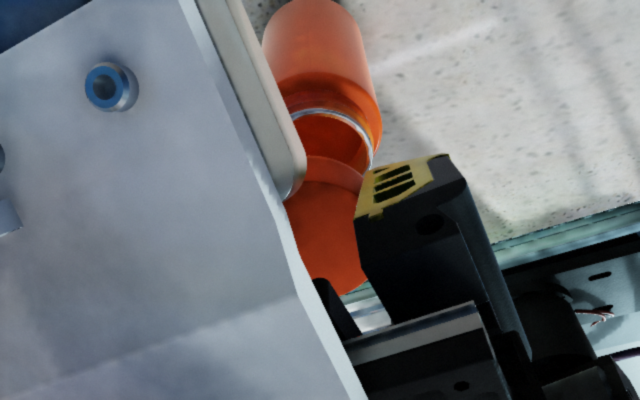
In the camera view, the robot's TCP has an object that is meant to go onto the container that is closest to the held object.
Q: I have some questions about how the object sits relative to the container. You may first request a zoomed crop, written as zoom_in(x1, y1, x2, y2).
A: zoom_in(200, 70, 430, 300)
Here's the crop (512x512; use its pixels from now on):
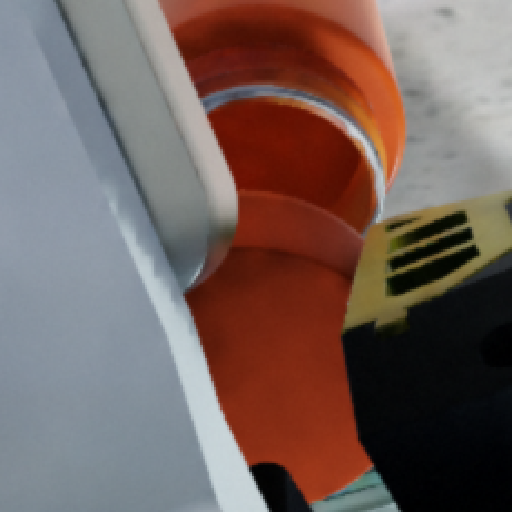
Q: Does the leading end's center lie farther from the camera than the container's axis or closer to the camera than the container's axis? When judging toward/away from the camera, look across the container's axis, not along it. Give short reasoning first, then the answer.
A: Leading end at (246, 325), container at (261, 200)
Gap along the axis ≈ 12.7 mm
Pushed straight on, it lands at (245, 276)
Its miss has a component of 76.3 px farther from the camera
Scale that way ≈ 4.73 px/mm
Offset = 76.3 / 4.73 = 16.1 mm
Answer: Farther
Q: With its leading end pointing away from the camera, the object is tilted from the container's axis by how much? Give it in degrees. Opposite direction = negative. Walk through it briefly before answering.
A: If it were straight, the object would be seen about 41° from end-on
It's seen about 33° from end-on
Its rear end leans 41 - 33 = 8° closer to the camera, so its leading end points farther from the camera
Answer: 8
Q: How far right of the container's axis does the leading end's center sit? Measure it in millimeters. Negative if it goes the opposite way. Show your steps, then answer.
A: Leading end at (246, 325), container at (261, 200)
Gap along the axis ≈ 12.7 mm
Pushed straight on, it lands at (245, 276)
Its miss has a component of 18.3 px left
Scale that way ≈ 5.92 px/mm
Offset = 18.3 / 5.92 = 3.1 mm
Answer: -3.1
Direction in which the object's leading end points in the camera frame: [0.00, -0.52, 0.85]
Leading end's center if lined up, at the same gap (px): (263, 247)
